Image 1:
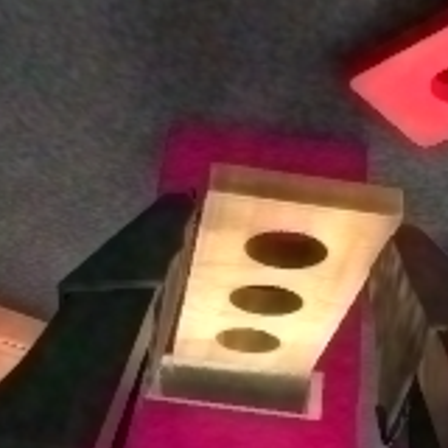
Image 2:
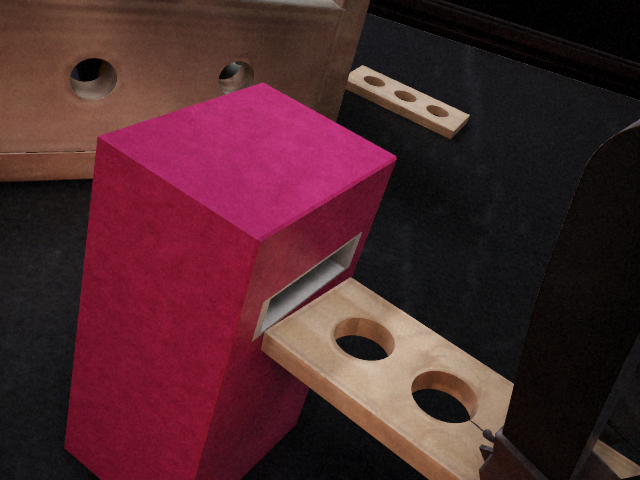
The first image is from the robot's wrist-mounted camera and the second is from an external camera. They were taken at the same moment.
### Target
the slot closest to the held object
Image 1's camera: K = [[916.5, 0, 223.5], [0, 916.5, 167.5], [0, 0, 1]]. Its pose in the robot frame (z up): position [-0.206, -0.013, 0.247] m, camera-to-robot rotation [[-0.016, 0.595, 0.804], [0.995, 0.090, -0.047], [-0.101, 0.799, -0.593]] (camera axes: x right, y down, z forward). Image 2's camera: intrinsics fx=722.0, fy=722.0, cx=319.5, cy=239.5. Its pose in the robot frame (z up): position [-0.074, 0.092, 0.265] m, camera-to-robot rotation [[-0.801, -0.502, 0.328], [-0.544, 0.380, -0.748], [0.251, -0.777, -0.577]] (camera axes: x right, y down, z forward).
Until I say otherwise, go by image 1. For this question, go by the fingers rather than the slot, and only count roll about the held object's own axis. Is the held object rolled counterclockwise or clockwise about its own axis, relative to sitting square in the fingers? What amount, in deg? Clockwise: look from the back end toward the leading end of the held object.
counterclockwise, 1 degree
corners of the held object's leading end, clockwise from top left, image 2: (262, 330), (350, 276), (346, 294), (259, 349)
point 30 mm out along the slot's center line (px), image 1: (234, 316)
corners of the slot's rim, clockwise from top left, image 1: (157, 354), (311, 373), (308, 415), (149, 395)

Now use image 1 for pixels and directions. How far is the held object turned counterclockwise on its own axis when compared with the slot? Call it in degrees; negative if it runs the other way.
+2
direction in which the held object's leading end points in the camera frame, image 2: [-0.75, -0.48, 0.45]
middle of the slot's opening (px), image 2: (311, 282)

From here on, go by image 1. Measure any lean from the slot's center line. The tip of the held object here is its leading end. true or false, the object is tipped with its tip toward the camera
false
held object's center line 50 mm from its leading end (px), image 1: (283, 247)
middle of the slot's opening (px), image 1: (231, 384)
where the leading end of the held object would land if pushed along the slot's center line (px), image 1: (241, 358)
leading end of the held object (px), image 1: (241, 354)

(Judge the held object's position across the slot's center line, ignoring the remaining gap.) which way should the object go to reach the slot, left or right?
left
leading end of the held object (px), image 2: (307, 311)

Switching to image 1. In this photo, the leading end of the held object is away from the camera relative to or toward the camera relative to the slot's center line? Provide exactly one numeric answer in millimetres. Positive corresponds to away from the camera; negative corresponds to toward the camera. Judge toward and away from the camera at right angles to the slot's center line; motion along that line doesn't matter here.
+5.9

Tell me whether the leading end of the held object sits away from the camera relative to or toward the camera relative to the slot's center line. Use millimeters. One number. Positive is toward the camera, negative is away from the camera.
-5.9

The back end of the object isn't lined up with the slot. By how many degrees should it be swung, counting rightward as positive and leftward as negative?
-6°

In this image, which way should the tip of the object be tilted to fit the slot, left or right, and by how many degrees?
Right, 6 degrees
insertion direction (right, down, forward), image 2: [-0.80, -0.50, 0.33]
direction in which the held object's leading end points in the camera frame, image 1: [-0.12, 0.52, 0.85]
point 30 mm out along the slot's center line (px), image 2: (433, 362)
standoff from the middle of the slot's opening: 1.9 mm
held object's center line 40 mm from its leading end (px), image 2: (466, 423)
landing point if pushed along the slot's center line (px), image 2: (300, 306)
